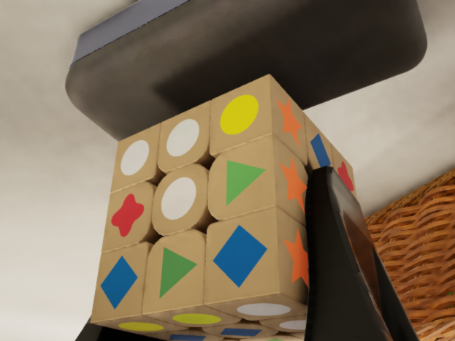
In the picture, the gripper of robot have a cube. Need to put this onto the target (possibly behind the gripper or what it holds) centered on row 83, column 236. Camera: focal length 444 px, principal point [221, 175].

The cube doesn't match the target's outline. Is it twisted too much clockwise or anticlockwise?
anticlockwise
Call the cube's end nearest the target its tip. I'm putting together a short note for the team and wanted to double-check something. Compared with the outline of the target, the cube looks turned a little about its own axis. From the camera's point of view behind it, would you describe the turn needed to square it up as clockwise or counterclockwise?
Clockwise
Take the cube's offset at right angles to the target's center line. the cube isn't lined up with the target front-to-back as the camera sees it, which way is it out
back, away from the camera
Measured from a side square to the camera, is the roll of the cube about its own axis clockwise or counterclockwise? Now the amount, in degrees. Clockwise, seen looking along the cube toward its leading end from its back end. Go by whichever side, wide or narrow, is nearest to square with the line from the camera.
Counterclockwise, 34°
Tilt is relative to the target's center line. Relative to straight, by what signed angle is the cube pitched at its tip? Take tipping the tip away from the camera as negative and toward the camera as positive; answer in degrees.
+2°
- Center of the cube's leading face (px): [239, 154]
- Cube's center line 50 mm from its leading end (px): [238, 309]
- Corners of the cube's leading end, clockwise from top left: [117, 140], [269, 72], [353, 166], [220, 205]
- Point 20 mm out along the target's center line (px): [238, 132]
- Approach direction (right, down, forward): [-0.02, -0.85, 0.53]
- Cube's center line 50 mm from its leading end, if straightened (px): [247, 307]
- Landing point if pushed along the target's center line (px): [236, 109]
